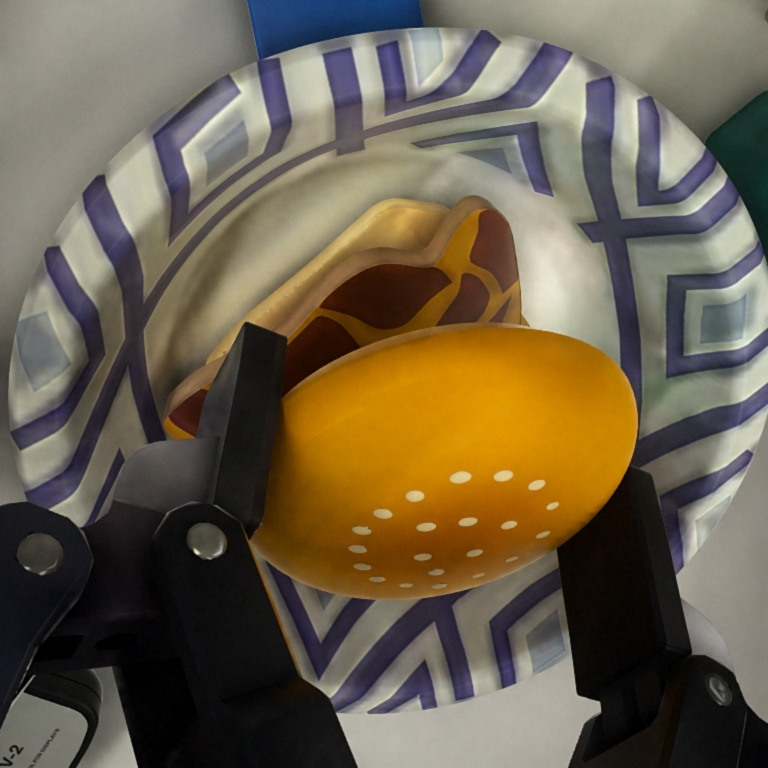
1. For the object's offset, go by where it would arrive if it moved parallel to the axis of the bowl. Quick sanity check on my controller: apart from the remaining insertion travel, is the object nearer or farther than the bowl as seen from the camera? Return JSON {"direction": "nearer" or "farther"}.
{"direction": "nearer"}
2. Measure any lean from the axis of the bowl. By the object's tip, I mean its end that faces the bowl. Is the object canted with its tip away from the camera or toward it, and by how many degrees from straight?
Tip toward the camera, 23°
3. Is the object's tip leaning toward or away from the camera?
It's leaning toward the camera.
